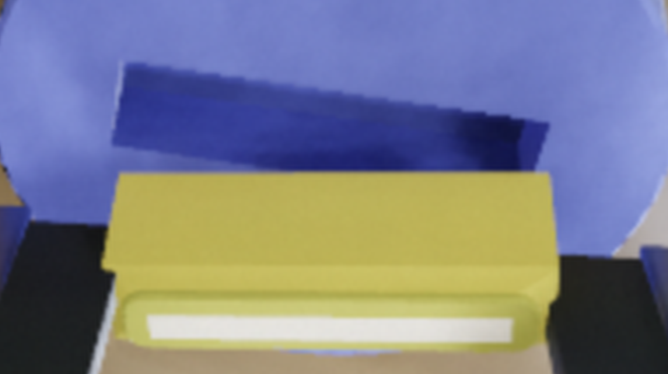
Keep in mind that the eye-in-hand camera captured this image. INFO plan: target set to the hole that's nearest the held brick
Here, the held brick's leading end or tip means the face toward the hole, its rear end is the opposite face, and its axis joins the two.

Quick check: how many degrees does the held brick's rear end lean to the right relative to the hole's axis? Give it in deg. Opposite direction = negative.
0

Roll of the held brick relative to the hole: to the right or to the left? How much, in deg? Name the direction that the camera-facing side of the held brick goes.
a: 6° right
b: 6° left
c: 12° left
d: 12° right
c

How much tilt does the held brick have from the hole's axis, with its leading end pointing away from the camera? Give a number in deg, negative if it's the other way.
+1

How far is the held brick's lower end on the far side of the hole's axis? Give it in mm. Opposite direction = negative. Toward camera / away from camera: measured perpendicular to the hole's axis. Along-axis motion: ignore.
+2.2

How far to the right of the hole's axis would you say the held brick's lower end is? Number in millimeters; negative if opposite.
+0.8

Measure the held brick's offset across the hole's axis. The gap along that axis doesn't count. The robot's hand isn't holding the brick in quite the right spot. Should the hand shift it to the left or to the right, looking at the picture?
It should shift it to the left.

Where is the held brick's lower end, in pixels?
(333, 210)

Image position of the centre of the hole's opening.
(326, 134)

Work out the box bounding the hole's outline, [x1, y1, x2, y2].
[110, 60, 551, 204]

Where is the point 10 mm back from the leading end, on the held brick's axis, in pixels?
(328, 309)

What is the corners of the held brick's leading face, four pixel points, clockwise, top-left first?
(119, 173), (549, 172), (545, 248), (131, 246)

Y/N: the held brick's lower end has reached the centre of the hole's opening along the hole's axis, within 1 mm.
No

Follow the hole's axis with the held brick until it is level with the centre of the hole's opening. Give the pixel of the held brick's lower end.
(335, 155)

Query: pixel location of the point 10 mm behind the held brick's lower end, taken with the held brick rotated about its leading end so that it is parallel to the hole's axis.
(329, 311)

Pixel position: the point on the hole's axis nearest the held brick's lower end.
(323, 189)
